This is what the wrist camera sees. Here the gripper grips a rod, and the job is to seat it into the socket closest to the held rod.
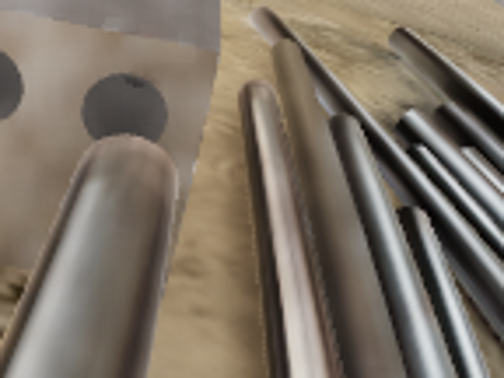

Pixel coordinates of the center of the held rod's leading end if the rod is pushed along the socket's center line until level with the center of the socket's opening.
(146, 106)
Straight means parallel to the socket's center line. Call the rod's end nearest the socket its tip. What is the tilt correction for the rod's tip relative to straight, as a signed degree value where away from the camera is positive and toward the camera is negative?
+2°
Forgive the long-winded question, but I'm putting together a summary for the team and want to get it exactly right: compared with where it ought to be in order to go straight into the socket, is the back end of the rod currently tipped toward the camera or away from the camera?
Away
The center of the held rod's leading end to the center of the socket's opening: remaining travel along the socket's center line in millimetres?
23 mm
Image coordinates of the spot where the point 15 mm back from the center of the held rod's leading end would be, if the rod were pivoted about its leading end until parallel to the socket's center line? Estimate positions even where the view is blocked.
(110, 242)
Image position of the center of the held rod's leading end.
(128, 176)
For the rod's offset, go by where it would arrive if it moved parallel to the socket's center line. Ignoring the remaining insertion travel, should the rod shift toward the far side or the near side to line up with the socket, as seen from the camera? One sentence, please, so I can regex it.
It should shift toward the far side.
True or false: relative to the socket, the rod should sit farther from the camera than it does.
True
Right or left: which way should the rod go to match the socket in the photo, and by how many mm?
Left, 3 mm
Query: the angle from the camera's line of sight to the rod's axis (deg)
30
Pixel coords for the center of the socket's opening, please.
(124, 114)
